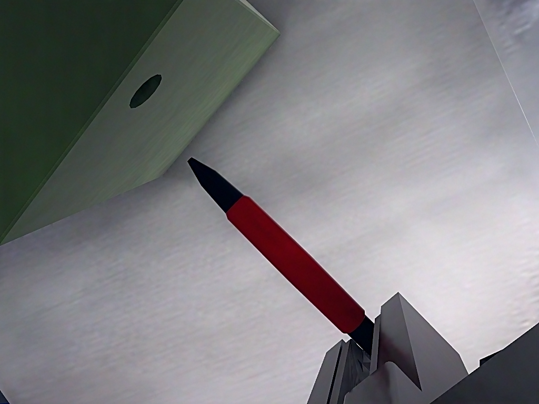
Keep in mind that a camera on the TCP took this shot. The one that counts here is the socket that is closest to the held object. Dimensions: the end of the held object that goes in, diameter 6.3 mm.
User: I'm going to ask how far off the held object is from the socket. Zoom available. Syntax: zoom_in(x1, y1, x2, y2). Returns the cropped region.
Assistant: zoom_in(90, 40, 330, 280)
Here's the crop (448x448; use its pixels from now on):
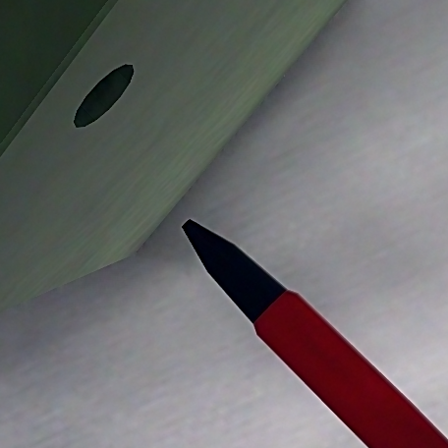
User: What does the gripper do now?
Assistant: Shift the held object 0.0037 m toward the top of the picture and 0.0014 m toward the viewer. Then push it straight in.
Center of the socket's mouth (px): [104, 96]
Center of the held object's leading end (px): [186, 223]
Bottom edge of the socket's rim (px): [75, 126]
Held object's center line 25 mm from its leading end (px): [361, 397]
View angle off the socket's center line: 72.5°
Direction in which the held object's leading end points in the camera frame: [-0.71, -0.70, 0.00]
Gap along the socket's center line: 0.0143 m
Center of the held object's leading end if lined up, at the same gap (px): [209, 194]
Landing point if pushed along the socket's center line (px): [81, 126]
